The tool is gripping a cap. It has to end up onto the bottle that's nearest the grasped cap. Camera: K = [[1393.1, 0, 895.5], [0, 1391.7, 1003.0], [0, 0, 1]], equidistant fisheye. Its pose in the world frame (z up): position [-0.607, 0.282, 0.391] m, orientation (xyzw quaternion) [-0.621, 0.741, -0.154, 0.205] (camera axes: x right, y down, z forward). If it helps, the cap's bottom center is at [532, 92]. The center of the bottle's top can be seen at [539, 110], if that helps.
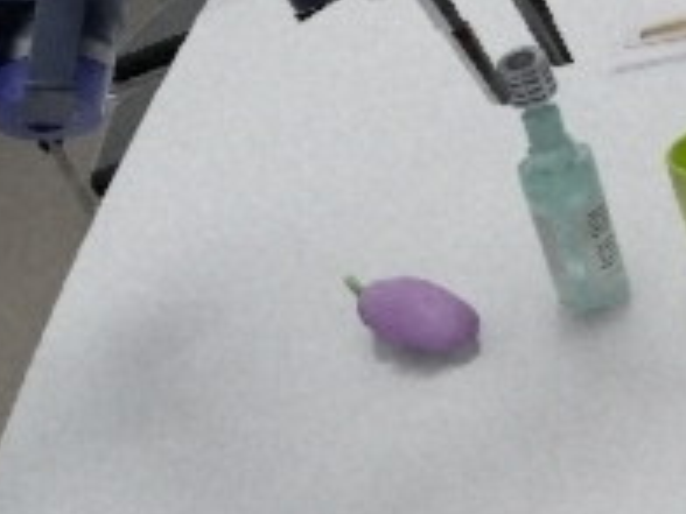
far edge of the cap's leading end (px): [527, 77]
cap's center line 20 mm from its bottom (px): [522, 64]
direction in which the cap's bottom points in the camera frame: [0.05, 0.18, 0.98]
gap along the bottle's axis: 12.0 mm
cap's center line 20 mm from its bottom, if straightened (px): [522, 58]
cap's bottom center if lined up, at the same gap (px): [533, 91]

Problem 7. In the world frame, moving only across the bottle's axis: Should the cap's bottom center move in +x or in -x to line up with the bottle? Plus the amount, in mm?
Unclear from this view: probably between 10.0 mm -x and 10.0 mm +x. A closer look or another angle would help.

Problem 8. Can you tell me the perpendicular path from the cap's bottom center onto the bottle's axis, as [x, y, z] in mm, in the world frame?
[0.7, -0.6, 0.0]

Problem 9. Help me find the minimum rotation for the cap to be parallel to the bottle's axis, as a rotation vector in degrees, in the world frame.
[0, 19, 0]

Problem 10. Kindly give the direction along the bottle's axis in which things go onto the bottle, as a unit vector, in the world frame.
[0.00, 0.00, -1.00]

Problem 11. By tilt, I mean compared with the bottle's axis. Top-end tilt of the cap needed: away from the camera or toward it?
The top end needs tilting 18.8° away from the camera.

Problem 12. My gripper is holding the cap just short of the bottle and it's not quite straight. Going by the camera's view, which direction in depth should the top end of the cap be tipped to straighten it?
Away from the camera

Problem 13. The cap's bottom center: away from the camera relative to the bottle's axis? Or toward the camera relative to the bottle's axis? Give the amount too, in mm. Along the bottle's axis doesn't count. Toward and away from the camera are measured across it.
Hard to tell from this view: somewhere between 13.0 mm toward and 9.0 mm away. I'd look again from closer, or from another side.
